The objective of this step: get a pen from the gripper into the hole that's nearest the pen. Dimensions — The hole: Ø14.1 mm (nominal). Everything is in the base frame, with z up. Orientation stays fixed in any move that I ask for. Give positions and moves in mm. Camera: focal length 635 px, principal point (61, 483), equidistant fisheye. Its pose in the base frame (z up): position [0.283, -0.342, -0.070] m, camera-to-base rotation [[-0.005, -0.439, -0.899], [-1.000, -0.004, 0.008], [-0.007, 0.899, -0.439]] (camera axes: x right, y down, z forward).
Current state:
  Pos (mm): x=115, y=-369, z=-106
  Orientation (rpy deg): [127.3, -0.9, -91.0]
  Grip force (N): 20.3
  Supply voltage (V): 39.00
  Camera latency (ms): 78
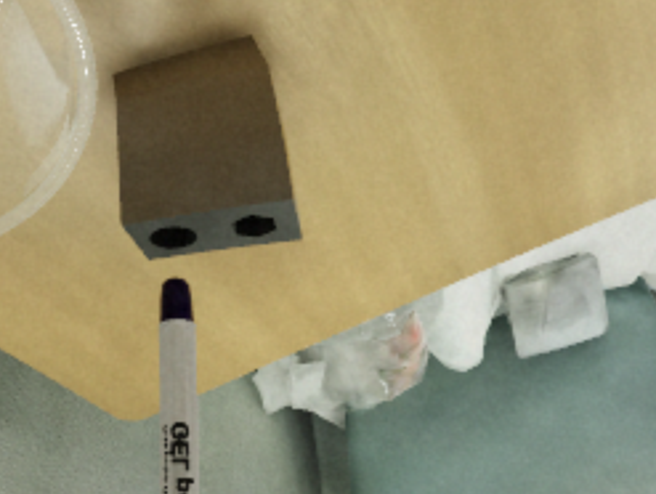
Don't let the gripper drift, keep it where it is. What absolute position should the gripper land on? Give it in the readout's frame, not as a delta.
x=115, y=-369, z=-106
